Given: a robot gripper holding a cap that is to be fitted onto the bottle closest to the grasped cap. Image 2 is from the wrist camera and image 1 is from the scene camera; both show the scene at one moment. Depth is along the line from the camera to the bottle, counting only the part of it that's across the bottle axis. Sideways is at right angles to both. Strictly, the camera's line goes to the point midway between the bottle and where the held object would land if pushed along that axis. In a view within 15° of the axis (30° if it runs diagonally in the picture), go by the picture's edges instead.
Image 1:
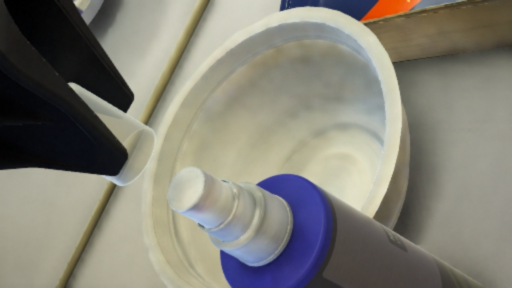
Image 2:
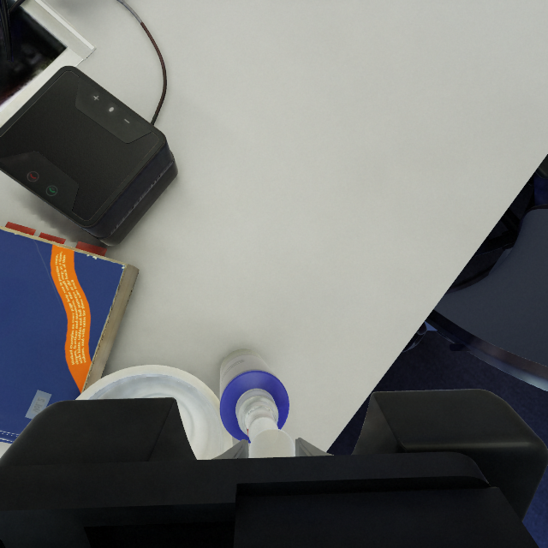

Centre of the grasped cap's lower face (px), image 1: [134, 156]
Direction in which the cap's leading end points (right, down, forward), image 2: [-0.02, -0.02, 1.00]
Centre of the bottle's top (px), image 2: [263, 433]
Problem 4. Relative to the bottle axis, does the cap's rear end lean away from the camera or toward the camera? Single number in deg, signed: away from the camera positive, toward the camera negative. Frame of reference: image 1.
10.9
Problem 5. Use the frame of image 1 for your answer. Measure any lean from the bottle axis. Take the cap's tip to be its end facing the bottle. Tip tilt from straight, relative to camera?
10.9° toward the camera.
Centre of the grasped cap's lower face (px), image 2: [272, 450]
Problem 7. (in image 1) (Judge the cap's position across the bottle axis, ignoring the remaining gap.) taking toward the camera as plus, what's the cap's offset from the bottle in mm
+1.7 mm
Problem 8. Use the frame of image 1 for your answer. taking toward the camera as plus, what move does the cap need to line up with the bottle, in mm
-1.7 mm
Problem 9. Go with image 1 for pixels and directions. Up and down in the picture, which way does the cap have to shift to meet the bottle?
Down
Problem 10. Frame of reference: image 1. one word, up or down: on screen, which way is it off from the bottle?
up
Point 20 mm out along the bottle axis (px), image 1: [146, 167]
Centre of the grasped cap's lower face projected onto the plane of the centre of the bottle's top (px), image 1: [189, 186]
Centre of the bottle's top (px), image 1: [184, 188]
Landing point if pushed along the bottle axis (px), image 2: [264, 429]
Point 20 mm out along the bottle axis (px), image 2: [268, 447]
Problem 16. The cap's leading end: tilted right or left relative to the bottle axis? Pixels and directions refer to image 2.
Right
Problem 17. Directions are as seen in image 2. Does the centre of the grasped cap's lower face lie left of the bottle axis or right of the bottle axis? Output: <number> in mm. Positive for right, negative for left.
0.9
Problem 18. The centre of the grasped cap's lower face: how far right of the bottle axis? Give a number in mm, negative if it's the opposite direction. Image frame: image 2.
0.9
